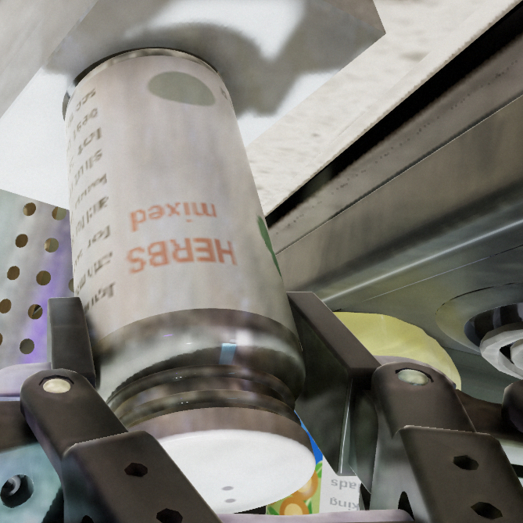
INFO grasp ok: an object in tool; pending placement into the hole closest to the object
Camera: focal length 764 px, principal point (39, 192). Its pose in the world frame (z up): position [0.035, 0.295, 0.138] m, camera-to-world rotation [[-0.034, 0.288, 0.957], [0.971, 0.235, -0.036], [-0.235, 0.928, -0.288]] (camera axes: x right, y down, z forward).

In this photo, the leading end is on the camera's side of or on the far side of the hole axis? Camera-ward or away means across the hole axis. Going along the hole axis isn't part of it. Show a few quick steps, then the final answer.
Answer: Leading end at (145, 108), hole at (143, 106)
Gap along the axis ≈ 4.0 mm
Pushed straight in, it lands at (144, 97)
Its miss has a component of 8.9 px towards the camera
Scale that way ≈ 2.32 px/mm
Offset = 8.9 / 2.32 = 3.8 mm
Answer: camera's side
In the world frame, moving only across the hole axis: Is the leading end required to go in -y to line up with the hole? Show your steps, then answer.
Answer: Move right ≈ -0.5 mm, along [-0.21, 0.93, -0.30]
Move away from the camera ≈ 3.8 mm, along [0.92, 0.29, 0.25]
y: -0.5 × 0.93 + 3.8 × 0.29 = 0.6 mm
Answer: no
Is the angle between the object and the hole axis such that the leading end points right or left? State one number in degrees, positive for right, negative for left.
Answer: -1
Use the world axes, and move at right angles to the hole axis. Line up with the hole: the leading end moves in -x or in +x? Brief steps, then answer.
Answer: Move right ≈ -0.5 mm, along [-0.21, 0.93, -0.30]
Move away from the camera ≈ 3.8 mm, along [0.92, 0.29, 0.25]
x: -0.5 × -0.21 + 3.8 × 0.92 = 3.6 mm
Answer: +x
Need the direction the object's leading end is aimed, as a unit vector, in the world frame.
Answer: [0.43, -0.21, -0.88]
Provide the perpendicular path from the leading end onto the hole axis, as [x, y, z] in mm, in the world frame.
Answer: [3.6, 0.7, 1.1]
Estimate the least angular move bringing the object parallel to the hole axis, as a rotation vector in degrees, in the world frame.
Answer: [0, 7, -2]
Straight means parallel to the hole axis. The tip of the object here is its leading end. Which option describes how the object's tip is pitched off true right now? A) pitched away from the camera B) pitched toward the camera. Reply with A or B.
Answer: A
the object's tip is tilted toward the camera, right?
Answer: no
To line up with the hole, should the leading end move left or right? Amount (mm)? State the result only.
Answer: 0.5 mm left
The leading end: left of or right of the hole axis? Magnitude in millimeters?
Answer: 0.5 mm right
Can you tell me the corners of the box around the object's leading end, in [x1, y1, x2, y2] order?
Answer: [68, 45, 223, 162]
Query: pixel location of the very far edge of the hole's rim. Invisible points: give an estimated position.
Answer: (149, 155)
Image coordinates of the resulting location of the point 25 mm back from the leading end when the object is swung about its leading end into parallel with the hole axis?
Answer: (154, 180)
